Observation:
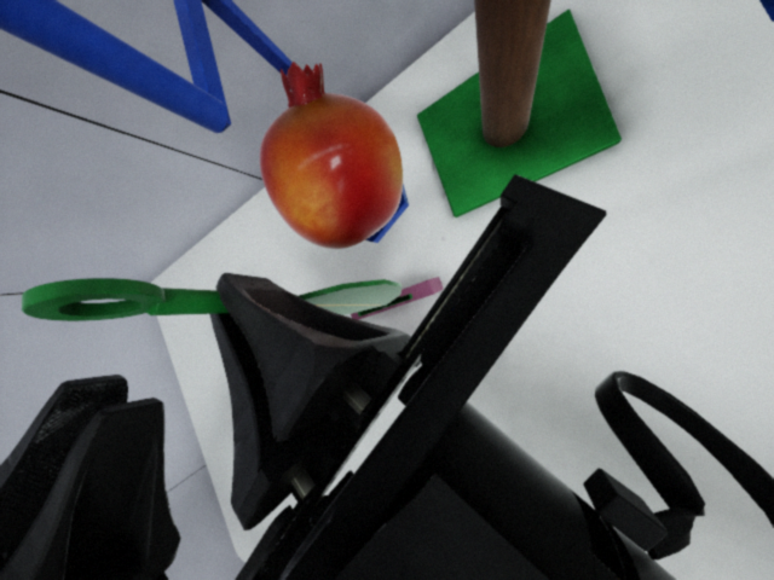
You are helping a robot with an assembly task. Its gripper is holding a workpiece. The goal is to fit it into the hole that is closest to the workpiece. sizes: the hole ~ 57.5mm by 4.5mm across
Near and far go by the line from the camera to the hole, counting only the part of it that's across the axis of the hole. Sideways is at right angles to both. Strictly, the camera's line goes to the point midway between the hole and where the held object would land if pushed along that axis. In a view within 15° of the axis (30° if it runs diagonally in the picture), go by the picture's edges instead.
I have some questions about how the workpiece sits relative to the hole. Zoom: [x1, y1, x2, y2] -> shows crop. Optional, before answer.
[110, 190, 460, 540]
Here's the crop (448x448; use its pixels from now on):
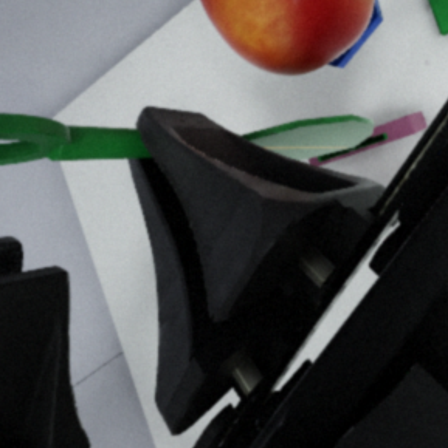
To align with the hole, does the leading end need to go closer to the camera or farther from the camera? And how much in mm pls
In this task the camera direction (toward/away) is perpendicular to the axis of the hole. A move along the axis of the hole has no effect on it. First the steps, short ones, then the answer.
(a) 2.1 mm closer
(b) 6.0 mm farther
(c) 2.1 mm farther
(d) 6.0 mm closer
Leading end at [353, 145], hole at [350, 148]
Gap along the axis ≈ 5.3 mm
Pushed straight in, it lands at [356, 144]
Its miss has a component of 7.1 px closer to the camera
Scale that way ≈ 1.18 px/mm
Offset = 7.1 / 1.18 = 6.0 mm
Final answer: b
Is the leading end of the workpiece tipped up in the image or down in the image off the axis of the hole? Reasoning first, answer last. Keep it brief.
Leading end at [353, 145]
50 mm back along its center line: [317, 145]
If it were straight, that would be at [318, 159]
The difference has a component of 13.8 px up in the image
At about 1.68 px/mm, that's 13.8 / 1.68 = 8.2 mm
Its tail end leans asin(8.2 / 50) = 9° that way, so its leading end points down in the image
Final answer: Down
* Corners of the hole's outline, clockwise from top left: [319, 156], [383, 133], [385, 139], [321, 161]
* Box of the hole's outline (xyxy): [319, 133, 385, 161]
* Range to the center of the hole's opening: 23.6 cm
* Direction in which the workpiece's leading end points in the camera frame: [0.43, 0.05, 0.90]
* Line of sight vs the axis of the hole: 27°
